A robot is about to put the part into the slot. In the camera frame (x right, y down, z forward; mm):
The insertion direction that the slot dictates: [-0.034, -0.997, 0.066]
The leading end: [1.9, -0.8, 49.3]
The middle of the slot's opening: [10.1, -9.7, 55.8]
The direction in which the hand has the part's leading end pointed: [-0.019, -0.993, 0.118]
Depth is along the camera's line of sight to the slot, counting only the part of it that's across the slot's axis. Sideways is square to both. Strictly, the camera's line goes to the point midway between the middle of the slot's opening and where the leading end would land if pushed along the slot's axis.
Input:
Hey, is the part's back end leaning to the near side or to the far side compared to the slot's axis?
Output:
Near side
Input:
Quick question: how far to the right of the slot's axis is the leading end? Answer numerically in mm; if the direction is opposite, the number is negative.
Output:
-8
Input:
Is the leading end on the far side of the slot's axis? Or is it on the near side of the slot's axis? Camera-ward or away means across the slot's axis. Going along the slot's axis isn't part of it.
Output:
Near side
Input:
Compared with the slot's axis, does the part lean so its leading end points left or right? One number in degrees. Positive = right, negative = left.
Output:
+1
